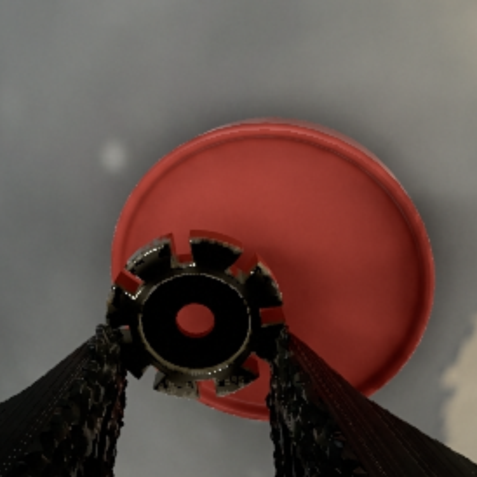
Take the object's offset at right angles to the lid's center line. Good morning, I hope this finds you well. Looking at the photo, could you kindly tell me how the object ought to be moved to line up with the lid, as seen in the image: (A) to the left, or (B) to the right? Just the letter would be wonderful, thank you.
B
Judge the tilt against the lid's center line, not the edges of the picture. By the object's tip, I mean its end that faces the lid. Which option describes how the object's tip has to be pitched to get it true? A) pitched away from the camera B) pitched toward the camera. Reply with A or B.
B
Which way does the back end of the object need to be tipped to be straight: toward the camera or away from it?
The back end needs to be tipped away from the camera.
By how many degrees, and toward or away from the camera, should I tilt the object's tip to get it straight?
9 degrees, toward the camera.
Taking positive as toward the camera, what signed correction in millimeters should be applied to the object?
-3.9 mm
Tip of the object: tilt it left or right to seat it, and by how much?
Right by 12°
